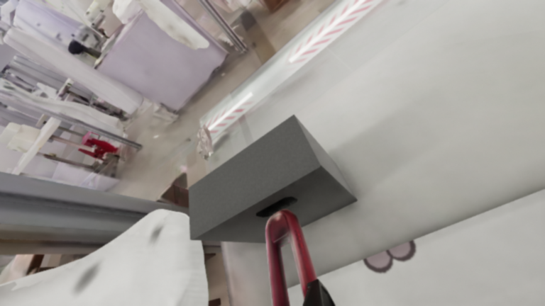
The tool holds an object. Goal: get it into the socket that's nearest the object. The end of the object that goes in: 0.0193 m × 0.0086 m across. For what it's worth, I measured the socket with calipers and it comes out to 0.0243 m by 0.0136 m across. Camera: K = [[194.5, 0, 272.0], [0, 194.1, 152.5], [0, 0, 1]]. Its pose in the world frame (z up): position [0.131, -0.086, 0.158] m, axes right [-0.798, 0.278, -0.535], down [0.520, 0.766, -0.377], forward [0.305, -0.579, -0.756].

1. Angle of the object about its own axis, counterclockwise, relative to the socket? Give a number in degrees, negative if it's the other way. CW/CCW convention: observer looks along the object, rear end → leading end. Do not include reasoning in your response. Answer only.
2
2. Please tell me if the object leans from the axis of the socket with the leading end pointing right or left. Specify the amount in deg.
6° right
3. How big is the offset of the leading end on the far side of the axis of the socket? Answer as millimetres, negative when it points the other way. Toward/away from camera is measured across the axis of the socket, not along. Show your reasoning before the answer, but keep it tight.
Leading end at (279, 213), socket at (276, 207)
Gap along the axis ≈ 3.8 mm
Pushed straight in, it lands at (277, 207)
Its miss has a component of 0.1 px to the near side
Scale that way ≈ 0.64 px/mm
Offset = 0.1 / 0.64 = 0.2 mm
Answer: -0.2
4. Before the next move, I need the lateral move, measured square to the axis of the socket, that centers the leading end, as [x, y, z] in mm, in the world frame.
[0.5, 0.0, 0.0]
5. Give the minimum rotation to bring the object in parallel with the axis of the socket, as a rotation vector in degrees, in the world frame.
[-19, 0, -3]
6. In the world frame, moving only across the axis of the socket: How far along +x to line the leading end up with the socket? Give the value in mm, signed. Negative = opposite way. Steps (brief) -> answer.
Move right ≈ -0.4 mm, along [-0.90, 0.00, -0.44]
Move to the far side ≈ 0.2 mm, along [0.44, 0.00, -0.90]
x: -0.4 × -0.9 + 0.2 × 0.44 = 0.4 mm
Answer: 0.4
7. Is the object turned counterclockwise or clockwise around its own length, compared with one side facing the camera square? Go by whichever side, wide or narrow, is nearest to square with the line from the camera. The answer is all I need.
Counterclockwise
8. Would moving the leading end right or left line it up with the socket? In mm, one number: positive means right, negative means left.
-0.4
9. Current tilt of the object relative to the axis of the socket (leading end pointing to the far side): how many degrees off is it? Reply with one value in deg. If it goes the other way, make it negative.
19
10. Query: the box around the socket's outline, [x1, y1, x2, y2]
[256, 196, 297, 217]
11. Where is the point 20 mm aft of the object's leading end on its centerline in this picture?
(286, 249)
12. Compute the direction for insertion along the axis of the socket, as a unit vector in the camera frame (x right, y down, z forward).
[-0.28, -0.77, 0.58]
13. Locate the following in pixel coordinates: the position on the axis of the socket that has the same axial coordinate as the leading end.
(278, 214)
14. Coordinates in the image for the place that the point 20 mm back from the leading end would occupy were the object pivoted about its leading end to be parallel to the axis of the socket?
(291, 252)
